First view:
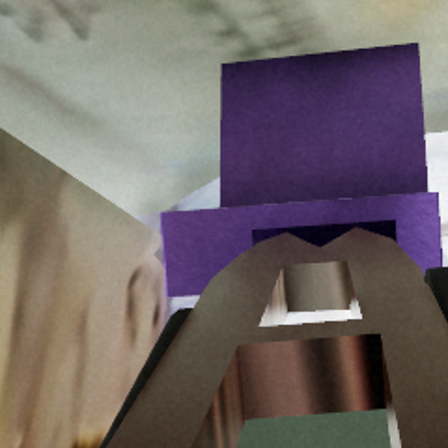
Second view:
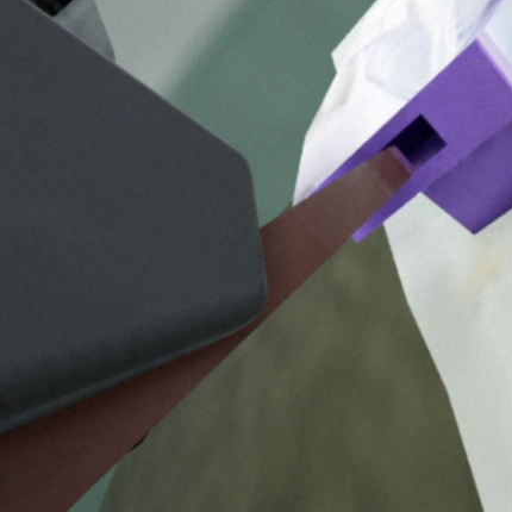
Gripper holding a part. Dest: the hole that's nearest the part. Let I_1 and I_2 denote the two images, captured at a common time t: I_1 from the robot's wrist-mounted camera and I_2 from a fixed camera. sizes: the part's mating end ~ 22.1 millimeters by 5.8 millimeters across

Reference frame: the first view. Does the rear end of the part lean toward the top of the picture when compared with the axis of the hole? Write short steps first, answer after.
Leading end at (321, 247)
50 mm back along its center line: (316, 322)
If it were straight, that would be at (267, 267)
The difference has a component of 54.5 px toward the bottom of the picture
At about 10.38 px/mm, that's 54.5 / 10.38 = 5.3 mm
Its rear end leans asin(5.3 / 50) = 6° that way, so its leading end points toward the top of the picture
=> No
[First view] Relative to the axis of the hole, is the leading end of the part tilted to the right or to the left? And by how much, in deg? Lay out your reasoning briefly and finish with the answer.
Leading end at (321, 247)
50 mm back along its center line: (316, 322)
If it were straight, that would be at (267, 267)
The difference has a component of 47.8 px to the right
At about 10.33 px/mm, that's 47.8 / 10.33 = 4.6 mm
Its rear end leans asin(4.6 / 50) = 5° that way, so its leading end points to the left
=> Left, 5°
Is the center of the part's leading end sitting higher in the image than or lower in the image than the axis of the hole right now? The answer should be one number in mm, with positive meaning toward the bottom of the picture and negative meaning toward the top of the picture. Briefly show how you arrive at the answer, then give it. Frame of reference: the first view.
Leading end at (321, 247), hole at (323, 247)
Gap along the axis ≈ 3.5 mm
Pushed straight in, it lands at (324, 246)
Its miss has a component of 1.3 px toward the top of the picture
Scale that way ≈ 6.05 px/mm
Offset = 1.3 / 6.05 = 0.2 mm
=> -0.2
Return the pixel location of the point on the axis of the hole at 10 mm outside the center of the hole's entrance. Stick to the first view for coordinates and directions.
(317, 250)
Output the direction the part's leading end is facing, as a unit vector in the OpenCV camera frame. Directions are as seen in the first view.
[0.09, -0.16, 0.98]
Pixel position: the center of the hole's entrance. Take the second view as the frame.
(390, 167)
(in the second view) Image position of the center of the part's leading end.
(386, 174)
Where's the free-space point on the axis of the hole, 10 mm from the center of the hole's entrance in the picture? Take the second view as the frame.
(377, 185)
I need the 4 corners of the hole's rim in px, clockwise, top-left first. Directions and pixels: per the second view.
(338, 188), (420, 113), (447, 144), (364, 213)
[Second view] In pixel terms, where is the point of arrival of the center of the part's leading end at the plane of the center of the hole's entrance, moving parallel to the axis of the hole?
(391, 168)
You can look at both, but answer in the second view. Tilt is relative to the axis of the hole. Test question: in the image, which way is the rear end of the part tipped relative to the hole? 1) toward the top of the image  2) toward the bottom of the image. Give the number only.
1
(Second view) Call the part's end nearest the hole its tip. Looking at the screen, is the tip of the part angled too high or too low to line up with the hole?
Too low
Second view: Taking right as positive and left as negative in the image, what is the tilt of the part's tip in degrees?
8°
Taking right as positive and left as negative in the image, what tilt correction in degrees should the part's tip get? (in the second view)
-8°
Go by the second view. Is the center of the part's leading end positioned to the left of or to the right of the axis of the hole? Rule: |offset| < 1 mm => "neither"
neither
